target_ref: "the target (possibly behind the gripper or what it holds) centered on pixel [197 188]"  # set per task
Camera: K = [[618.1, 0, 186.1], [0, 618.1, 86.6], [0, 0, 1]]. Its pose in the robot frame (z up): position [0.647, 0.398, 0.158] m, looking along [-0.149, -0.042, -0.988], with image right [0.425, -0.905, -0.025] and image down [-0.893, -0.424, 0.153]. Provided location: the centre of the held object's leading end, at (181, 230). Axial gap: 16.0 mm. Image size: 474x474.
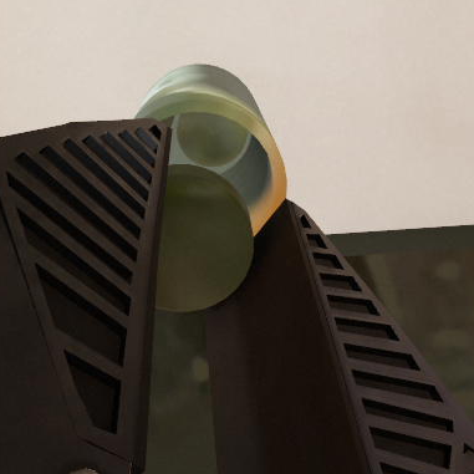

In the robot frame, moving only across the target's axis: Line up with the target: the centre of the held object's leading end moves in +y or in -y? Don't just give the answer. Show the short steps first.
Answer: Move right ≈ 2.6 mm, along [0.38, -0.93, 0.00]
Move away from the camera ≈ -3.1 mm, along [-0.93, -0.38, 0.00]
y: 2.6 × -0.93 + -3.1 × -0.38 = -1.2 mm
Answer: -y

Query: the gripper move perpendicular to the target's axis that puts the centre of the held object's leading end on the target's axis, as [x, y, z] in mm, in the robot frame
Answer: [3.8, -1.3, 0.0]

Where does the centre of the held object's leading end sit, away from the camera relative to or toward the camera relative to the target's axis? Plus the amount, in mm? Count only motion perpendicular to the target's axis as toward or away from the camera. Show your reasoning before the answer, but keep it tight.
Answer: Leading end at (181, 230), target at (197, 188)
Gap along the axis ≈ 16.0 mm
Pushed straight in, it lands at (184, 201)
Its miss has a component of 13.8 px away from the camera
Scale that way ≈ 4.53 px/mm
Offset = 13.8 / 4.53 = 3.0 mm
Answer: Away, 3.0 mm

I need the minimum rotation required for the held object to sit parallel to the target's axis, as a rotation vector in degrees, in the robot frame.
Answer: [0, 2, 0]

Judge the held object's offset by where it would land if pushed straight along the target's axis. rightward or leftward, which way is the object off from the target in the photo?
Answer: leftward

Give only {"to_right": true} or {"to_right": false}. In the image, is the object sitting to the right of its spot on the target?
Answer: {"to_right": false}
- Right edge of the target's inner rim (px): (275, 192)
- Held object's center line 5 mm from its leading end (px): (180, 241)
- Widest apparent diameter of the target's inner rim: 156 px
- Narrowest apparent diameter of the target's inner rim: 148 px
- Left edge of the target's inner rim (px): (119, 183)
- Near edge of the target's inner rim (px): (202, 111)
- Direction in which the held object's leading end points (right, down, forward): [0.03, -0.18, 0.98]
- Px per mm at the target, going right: 4.7
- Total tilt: 2 deg
